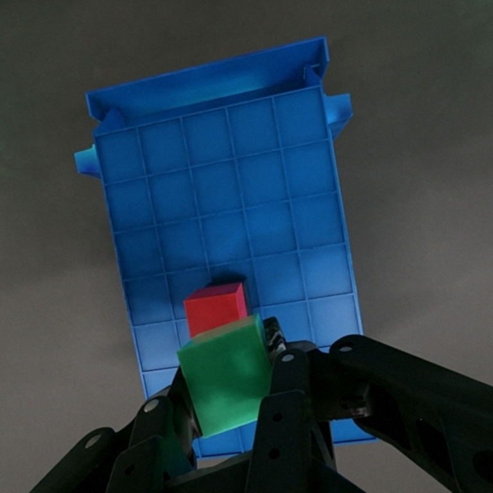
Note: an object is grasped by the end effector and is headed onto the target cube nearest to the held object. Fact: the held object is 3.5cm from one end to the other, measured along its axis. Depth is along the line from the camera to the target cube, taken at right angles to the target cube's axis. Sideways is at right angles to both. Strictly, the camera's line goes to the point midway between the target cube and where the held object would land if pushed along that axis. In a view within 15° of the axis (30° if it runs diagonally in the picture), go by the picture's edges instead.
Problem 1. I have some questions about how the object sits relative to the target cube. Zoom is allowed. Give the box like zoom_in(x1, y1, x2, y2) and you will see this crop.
zoom_in(120, 190, 350, 420)
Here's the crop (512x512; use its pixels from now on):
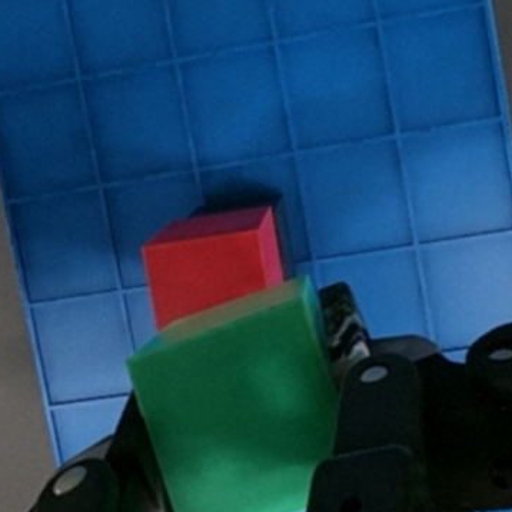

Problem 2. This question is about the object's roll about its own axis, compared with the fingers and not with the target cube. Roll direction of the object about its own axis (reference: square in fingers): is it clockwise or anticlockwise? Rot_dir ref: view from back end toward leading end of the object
Clockwise

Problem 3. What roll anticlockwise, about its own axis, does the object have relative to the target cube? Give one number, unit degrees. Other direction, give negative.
11

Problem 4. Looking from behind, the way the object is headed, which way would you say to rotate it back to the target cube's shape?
Clockwise.

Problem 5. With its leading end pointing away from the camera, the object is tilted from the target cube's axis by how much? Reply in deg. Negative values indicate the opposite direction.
10

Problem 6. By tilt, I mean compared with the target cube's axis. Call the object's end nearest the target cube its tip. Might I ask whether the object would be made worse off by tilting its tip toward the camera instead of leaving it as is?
No
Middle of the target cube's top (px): (209, 296)
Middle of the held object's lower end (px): (263, 369)
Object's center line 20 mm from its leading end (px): (253, 396)
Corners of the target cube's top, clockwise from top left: (140, 246), (259, 227), (280, 347), (161, 363)
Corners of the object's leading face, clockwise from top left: (171, 322), (307, 272), (359, 419), (218, 469)
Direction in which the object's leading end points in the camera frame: [0.07, 0.12, 0.99]
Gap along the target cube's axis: 31.7 mm
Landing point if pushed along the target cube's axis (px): (275, 318)
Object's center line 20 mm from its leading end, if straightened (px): (252, 415)
